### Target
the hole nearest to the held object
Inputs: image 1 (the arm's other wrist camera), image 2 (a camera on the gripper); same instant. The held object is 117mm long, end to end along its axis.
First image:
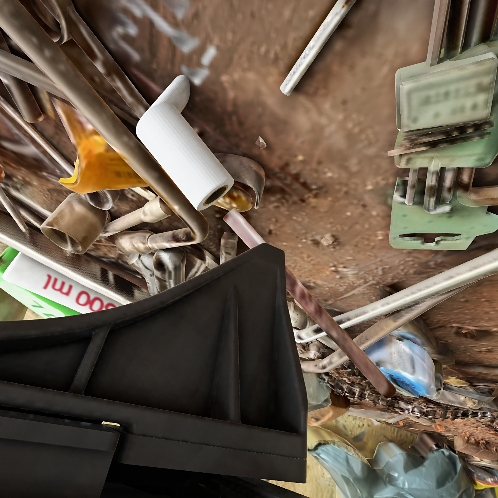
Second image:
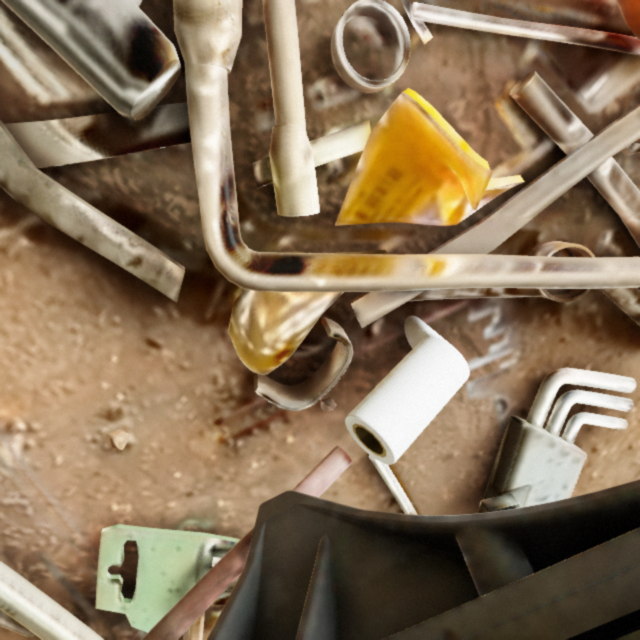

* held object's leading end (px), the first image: (228, 213)
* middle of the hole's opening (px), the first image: (215, 195)
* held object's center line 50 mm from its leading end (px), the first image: (297, 289)
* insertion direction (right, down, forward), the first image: [-0.63, -0.78, 0.03]
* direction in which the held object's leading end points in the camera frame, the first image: [-0.67, -0.74, 0.00]
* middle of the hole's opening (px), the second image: (369, 440)
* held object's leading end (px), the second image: (343, 454)
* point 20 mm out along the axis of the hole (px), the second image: (330, 482)
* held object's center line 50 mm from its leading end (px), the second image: (231, 568)
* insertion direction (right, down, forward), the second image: [0.68, -0.59, 0.43]
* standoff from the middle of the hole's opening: 10.1 mm
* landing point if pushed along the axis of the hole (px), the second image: (362, 434)
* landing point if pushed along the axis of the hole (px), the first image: (216, 197)

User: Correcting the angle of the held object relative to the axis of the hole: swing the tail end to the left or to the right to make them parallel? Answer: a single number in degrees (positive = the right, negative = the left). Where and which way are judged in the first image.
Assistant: -3

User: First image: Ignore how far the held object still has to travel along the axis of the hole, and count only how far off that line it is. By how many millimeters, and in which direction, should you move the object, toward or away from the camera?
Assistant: 3.1 mm toward the camera

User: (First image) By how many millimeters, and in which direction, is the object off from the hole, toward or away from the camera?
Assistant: 3.1 mm away from the camera

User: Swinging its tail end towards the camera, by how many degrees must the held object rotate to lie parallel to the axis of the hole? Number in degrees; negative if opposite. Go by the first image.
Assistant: +2

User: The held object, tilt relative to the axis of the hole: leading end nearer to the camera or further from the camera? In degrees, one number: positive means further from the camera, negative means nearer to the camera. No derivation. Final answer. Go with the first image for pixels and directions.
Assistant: -2

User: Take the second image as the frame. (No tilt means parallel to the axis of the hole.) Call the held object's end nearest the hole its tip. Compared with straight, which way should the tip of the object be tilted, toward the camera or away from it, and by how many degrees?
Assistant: Away from the camera, 3°
